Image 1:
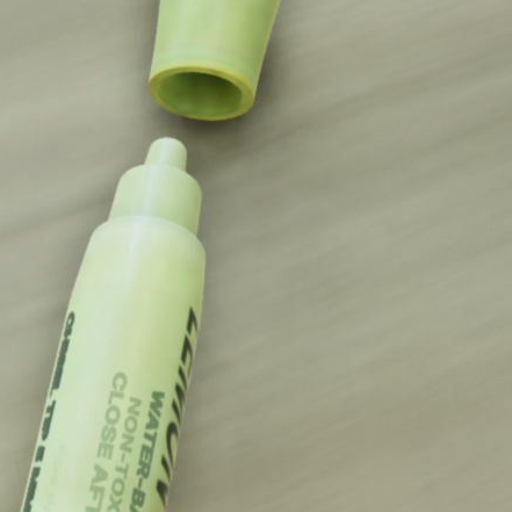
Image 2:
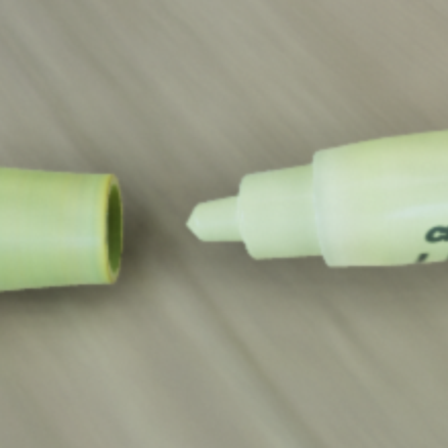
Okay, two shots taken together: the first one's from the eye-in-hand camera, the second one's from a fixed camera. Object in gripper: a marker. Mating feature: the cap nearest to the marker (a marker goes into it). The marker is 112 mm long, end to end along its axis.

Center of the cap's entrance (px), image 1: (200, 94)
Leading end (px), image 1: (170, 138)
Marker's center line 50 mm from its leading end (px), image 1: (106, 450)
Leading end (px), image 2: (186, 224)
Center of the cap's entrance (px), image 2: (114, 228)
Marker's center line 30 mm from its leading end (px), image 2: (401, 200)
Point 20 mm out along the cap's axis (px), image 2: (255, 228)
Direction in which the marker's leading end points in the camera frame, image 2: [-0.99, 0.11, 0.03]
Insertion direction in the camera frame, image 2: [-0.99, 0.00, -0.17]
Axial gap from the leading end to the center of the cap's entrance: 11 mm
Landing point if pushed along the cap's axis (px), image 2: (105, 224)
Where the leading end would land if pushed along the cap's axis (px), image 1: (184, 69)
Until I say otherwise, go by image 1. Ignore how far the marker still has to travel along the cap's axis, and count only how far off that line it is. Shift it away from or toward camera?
Away
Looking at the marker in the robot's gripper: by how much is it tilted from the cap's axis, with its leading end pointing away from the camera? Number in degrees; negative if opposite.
13
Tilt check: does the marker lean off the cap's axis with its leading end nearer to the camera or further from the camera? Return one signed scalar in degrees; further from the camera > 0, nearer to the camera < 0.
13
